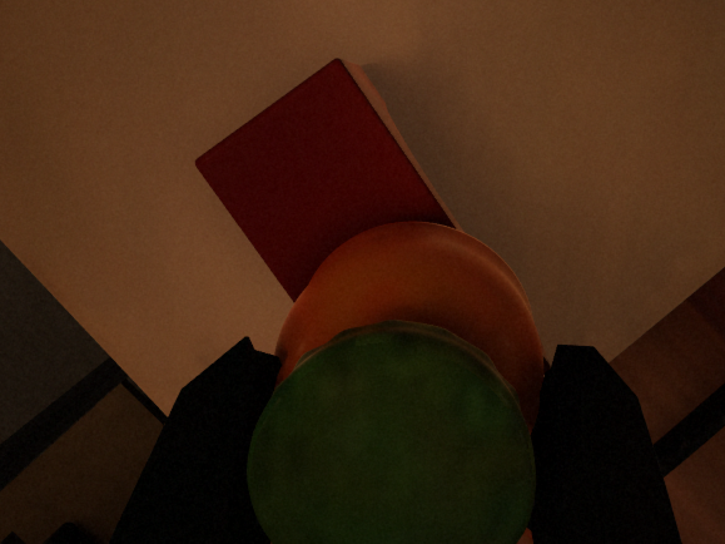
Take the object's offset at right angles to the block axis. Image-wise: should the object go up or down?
Up
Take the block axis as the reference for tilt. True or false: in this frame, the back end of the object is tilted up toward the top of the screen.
False
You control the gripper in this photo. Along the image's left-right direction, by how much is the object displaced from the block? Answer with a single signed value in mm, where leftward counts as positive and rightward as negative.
-6.8 mm
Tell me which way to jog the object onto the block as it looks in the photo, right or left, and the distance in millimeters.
Left, 6.8 millimeters
